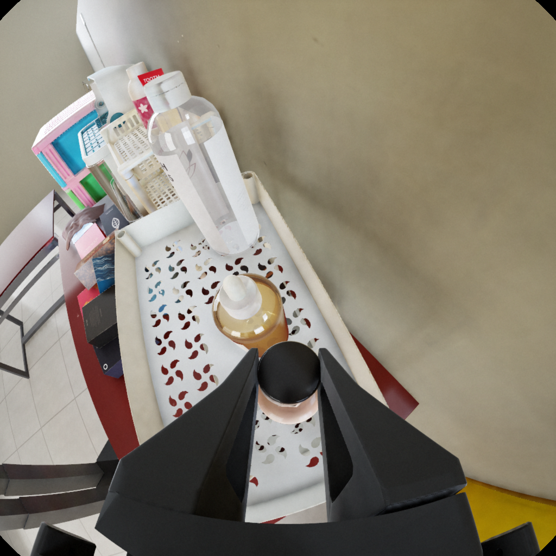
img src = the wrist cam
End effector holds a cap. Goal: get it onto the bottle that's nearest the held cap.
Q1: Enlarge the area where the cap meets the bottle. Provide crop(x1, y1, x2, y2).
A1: crop(250, 320, 350, 420)
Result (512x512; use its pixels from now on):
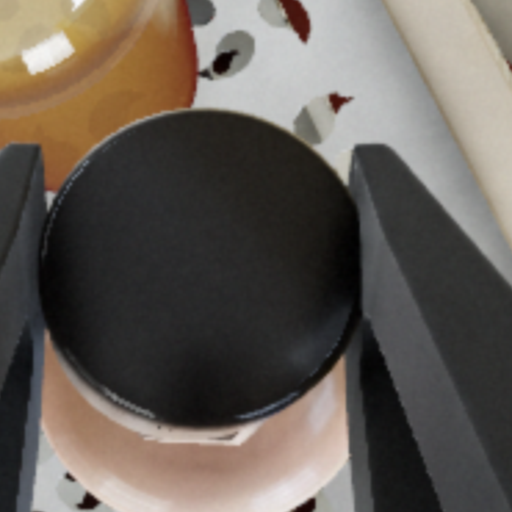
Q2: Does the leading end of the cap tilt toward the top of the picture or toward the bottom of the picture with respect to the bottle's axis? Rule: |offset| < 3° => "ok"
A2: ok
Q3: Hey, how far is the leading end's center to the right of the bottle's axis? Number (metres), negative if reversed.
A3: 0.0006
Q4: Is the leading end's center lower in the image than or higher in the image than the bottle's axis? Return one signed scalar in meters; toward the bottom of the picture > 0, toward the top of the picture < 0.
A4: -0.0030
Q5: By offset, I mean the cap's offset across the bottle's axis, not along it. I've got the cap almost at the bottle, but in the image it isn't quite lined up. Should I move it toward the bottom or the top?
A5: bottom
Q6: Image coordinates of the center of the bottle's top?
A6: x=190, y=337
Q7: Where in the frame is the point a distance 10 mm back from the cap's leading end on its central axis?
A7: x=190, y=284
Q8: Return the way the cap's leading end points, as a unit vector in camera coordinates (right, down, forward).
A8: [0.02, 0.49, 0.87]
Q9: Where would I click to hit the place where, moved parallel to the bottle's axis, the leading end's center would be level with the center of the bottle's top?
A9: x=195, y=307
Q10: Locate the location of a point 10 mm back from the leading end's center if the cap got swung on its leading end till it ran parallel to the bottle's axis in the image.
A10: x=178, y=286
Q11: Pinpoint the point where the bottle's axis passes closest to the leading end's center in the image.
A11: x=183, y=331
